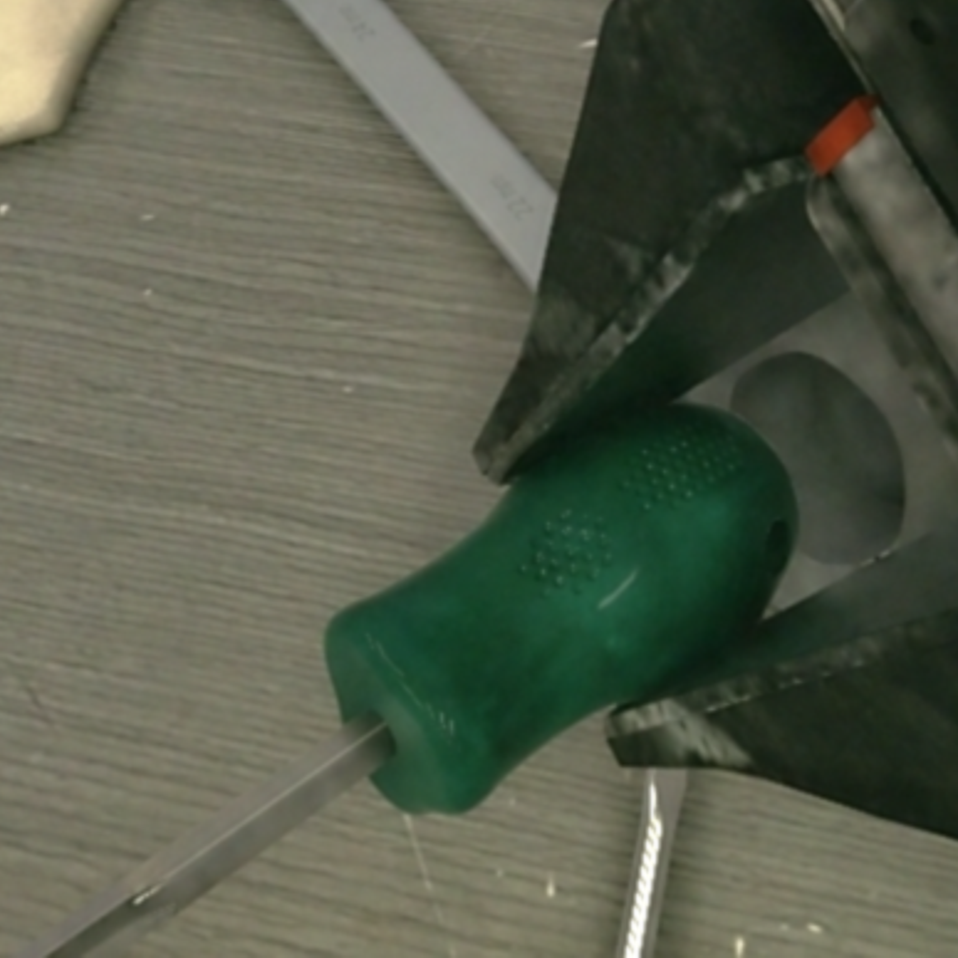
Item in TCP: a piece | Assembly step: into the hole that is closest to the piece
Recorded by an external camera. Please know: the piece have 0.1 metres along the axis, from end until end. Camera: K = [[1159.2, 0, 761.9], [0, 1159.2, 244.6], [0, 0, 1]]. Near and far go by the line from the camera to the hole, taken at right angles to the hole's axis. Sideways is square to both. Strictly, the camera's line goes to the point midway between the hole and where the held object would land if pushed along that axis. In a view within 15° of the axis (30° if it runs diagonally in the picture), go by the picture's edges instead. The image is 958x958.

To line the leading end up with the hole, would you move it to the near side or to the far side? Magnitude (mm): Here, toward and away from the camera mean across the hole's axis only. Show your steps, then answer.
Leading end at (736, 481), hole at (812, 459)
Gap along the axis ≈ 17.9 mm
Pushed straight in, it lands at (812, 436)
Its miss has a component of 11.7 px to the near side
Scale that way ≈ 4.47 px/mm
Offset = 11.7 / 4.47 = 2.6 mm
Final answer: 2.6 mm to the far side

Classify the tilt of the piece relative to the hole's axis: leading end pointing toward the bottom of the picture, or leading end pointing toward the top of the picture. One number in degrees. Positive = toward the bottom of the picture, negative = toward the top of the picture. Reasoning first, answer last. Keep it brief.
Leading end at (736, 481)
50 mm back along its center line: (454, 680)
If it were straight, that would be at (446, 653)
The difference has a component of 27.2 px toward the bottom of the picture
At about 8.93 px/mm, that's 27.2 / 8.93 = 3.0 mm
Its rear end leans asin(3.0 / 50) = 3° that way, so its leading end points toward the top of the picture
Final answer: -3
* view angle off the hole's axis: 46 deg
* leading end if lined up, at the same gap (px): (737, 506)
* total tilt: 4 deg
